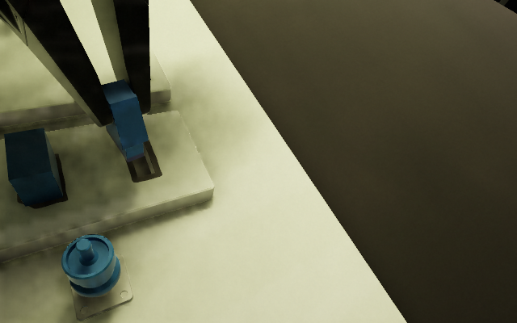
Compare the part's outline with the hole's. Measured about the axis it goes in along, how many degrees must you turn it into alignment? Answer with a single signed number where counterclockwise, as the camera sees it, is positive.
-12 degrees
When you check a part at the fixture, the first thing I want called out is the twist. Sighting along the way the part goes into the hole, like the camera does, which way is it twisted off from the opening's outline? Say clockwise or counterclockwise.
counterclockwise
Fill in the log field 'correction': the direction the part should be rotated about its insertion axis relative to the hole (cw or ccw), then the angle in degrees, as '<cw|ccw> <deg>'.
cw 12
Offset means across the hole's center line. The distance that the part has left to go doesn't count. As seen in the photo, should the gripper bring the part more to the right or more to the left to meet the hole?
It should bring it more to the right.
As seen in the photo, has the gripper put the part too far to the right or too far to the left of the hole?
It has put it too far to the left.
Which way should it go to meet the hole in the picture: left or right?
Right
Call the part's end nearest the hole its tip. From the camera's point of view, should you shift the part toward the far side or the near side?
The far side
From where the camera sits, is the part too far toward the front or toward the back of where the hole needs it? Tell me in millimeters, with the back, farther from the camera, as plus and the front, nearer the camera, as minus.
-2.4 mm
